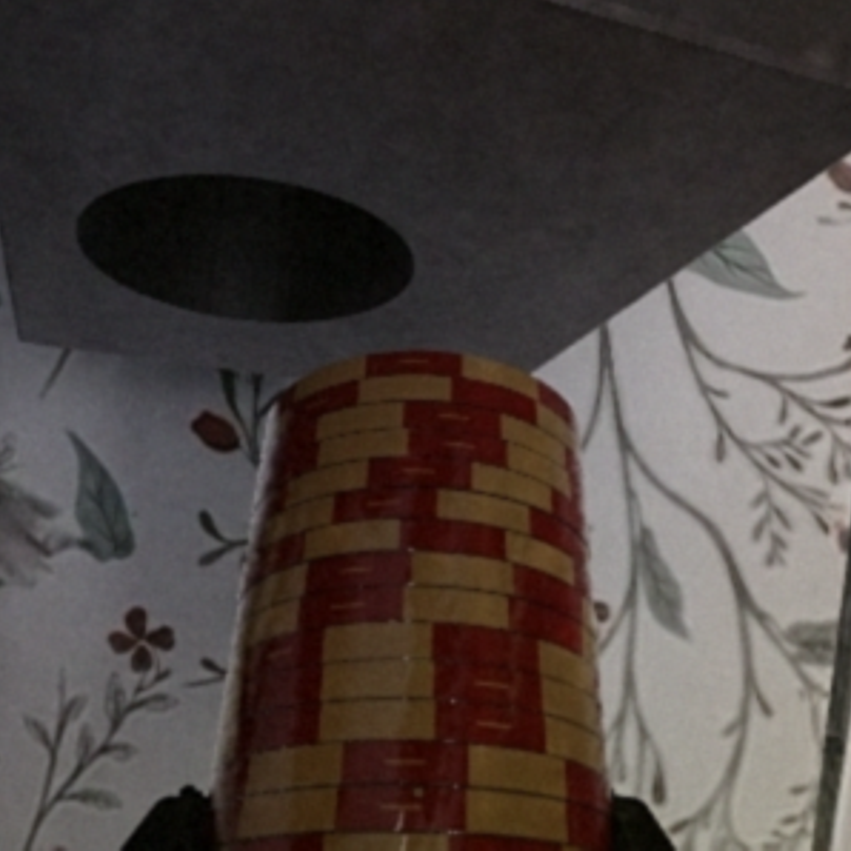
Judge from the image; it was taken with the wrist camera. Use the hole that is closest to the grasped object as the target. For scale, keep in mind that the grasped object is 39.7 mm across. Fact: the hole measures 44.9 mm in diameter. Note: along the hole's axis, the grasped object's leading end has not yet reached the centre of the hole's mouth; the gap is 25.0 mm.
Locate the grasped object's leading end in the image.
(424, 441)

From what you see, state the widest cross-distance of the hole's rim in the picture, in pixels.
341 px

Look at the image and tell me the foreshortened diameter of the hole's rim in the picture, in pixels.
142 px

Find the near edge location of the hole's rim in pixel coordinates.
(238, 175)

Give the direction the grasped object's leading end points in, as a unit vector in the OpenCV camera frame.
[0.01, -0.80, 0.60]

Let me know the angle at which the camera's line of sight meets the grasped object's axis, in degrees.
59 degrees

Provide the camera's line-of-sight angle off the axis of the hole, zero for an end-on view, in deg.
65 degrees

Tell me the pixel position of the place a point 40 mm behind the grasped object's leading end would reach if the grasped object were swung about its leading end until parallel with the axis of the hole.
(413, 790)

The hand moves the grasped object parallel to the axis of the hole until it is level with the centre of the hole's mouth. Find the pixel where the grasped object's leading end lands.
(429, 264)

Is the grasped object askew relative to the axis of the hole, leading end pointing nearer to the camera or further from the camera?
Further

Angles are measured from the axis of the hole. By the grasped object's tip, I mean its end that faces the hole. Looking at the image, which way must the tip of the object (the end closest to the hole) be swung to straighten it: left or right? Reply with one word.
left

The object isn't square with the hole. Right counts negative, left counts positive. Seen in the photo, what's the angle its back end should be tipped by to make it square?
-2°

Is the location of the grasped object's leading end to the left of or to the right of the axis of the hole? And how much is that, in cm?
Right, 2.4 cm

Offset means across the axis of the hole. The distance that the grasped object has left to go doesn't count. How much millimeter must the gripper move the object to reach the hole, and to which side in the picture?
24 mm to the left
